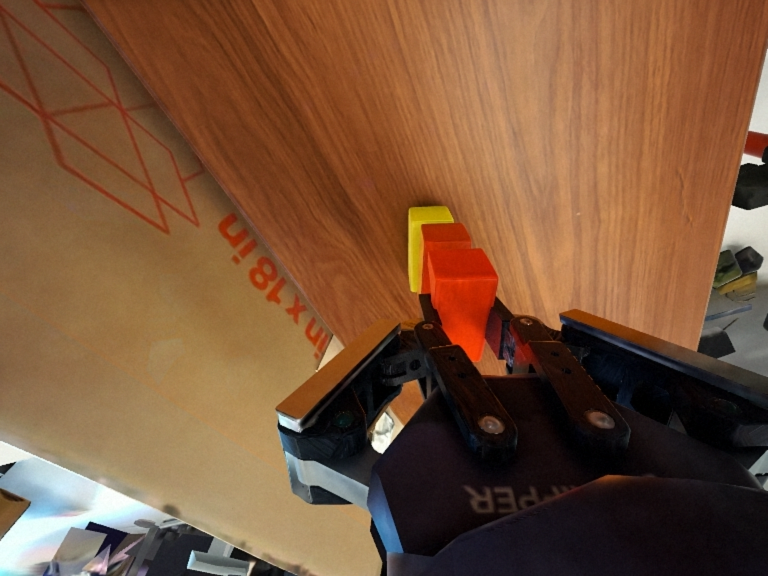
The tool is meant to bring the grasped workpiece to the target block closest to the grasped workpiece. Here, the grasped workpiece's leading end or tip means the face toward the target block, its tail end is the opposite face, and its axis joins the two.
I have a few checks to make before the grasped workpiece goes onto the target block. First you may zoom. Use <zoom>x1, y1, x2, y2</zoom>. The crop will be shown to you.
<zoom>350, 200, 550, 400</zoom>
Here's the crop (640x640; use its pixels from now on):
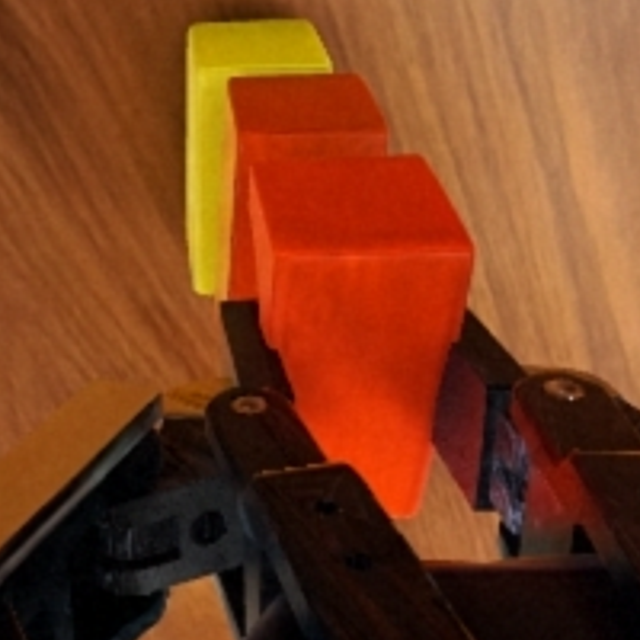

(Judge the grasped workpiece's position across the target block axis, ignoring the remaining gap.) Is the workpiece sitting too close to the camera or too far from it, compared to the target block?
Too close

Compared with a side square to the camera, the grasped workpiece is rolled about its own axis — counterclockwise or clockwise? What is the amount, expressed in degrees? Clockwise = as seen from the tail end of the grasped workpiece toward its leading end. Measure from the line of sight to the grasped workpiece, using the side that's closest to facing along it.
Clockwise, 17 degrees

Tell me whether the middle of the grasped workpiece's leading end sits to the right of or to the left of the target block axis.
Right

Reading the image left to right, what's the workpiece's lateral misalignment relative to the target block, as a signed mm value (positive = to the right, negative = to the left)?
+2.3 mm

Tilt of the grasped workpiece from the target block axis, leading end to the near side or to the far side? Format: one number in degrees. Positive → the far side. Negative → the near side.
-1

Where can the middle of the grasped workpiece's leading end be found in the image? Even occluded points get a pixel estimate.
x=321, y=294

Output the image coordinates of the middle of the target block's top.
x=300, y=264

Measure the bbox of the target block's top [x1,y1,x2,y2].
[222, 127, 393, 377]

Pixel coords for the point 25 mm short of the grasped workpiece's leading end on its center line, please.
x=348, y=385

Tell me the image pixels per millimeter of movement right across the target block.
5.0

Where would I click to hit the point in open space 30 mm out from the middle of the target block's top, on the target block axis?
x=326, y=359

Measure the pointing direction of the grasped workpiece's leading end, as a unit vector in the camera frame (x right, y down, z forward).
[0.00, -0.59, 0.81]

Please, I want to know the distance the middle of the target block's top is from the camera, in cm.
19.4 cm

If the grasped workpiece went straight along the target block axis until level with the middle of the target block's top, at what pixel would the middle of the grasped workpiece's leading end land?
x=307, y=248

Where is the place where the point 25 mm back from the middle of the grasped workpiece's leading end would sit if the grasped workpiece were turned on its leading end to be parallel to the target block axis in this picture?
x=348, y=383

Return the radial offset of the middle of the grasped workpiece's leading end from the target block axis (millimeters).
4.0 mm
